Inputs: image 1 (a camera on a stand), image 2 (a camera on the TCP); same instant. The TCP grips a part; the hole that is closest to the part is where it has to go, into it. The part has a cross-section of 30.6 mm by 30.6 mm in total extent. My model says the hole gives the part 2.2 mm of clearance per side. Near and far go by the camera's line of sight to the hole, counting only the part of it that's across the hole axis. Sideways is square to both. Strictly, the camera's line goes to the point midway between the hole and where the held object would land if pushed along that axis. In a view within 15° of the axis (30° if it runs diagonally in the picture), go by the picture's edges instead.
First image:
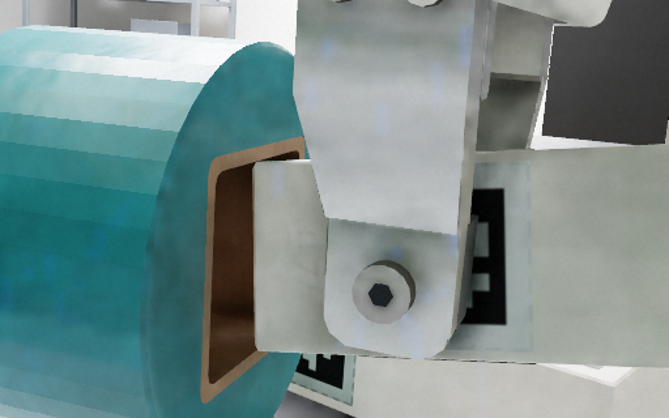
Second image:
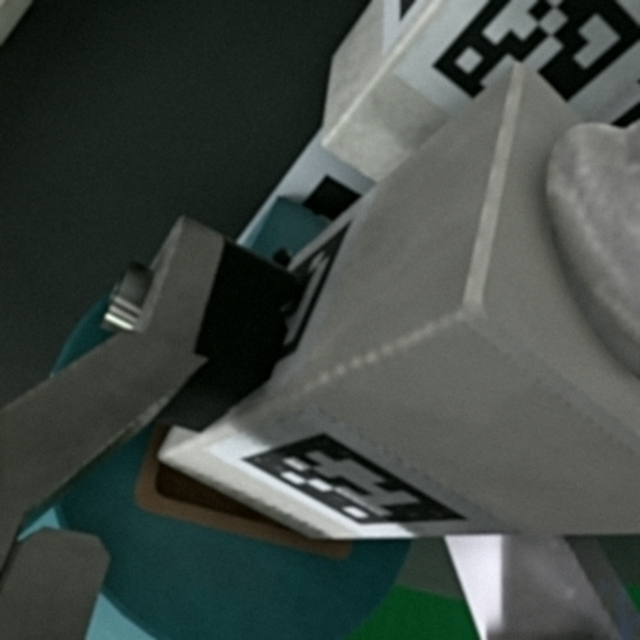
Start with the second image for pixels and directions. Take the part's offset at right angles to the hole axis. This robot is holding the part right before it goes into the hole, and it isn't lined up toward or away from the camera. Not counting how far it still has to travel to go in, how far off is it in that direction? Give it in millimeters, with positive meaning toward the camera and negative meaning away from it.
+2 mm
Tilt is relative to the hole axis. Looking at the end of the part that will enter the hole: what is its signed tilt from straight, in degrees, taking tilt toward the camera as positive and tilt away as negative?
-6°
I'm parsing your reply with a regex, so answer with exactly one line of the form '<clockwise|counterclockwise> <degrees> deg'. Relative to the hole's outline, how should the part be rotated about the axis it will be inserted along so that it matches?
counterclockwise 10 deg
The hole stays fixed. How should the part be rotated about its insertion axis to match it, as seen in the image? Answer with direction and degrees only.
counterclockwise 10 degrees
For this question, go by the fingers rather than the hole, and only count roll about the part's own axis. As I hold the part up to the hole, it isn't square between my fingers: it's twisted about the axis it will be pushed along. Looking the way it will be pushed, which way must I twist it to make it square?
Counterclockwise
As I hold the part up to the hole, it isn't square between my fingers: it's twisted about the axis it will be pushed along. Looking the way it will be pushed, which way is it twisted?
Clockwise
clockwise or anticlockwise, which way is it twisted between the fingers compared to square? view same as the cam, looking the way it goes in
clockwise
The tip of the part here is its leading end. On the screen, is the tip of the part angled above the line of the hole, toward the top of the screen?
Yes
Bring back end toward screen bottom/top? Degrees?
Toward screen top, 7°
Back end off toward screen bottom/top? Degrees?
Toward screen bottom, 7°
